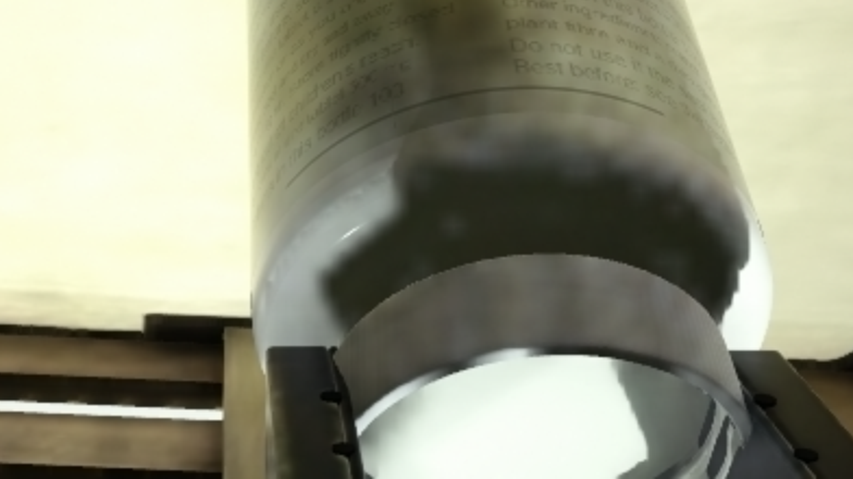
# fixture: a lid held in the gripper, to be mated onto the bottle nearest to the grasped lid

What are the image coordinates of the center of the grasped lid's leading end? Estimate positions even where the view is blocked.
(523, 387)
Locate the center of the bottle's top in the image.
(514, 350)
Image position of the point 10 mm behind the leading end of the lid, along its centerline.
(537, 472)
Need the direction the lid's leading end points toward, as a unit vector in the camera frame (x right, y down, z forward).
[0.02, -0.66, 0.75]
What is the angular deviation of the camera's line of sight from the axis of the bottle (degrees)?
51°
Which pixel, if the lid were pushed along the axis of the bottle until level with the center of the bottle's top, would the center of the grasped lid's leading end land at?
(510, 308)
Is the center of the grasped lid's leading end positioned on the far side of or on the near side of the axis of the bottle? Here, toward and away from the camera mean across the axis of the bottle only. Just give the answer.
Near side
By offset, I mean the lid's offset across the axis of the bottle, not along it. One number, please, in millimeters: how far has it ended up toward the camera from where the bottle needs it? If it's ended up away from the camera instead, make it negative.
+6.7 mm
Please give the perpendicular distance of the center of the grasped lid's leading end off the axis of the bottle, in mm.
6.7 mm
